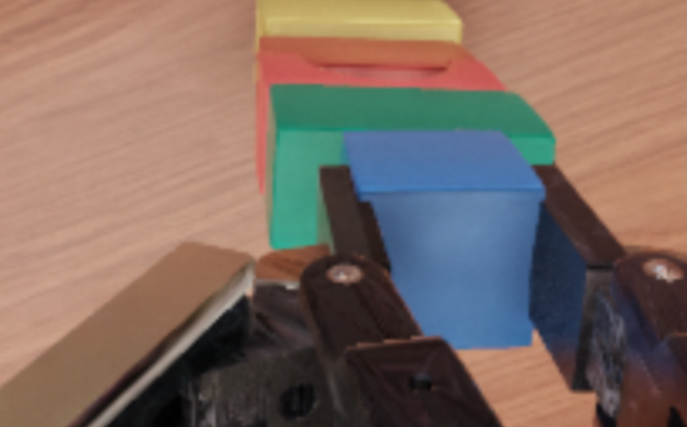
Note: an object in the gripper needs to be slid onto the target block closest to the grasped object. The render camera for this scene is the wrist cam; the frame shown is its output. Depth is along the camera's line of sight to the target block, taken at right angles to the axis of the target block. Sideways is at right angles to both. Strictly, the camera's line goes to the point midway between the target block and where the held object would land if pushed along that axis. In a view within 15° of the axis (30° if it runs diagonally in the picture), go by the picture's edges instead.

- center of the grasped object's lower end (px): (418, 200)
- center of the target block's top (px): (412, 194)
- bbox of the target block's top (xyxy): [268, 126, 560, 257]
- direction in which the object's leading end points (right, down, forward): [-0.03, -0.29, 0.96]
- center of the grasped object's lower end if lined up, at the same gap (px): (432, 235)
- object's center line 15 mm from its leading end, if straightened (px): (436, 237)
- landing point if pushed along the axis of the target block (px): (399, 161)
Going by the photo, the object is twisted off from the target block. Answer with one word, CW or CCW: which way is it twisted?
CCW
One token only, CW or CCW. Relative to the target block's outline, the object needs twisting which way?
CW
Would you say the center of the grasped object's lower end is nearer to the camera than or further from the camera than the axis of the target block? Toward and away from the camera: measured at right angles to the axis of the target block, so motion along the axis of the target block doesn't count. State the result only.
nearer
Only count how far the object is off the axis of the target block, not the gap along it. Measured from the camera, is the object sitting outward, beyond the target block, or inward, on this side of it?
Inward
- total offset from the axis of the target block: 8.0 mm
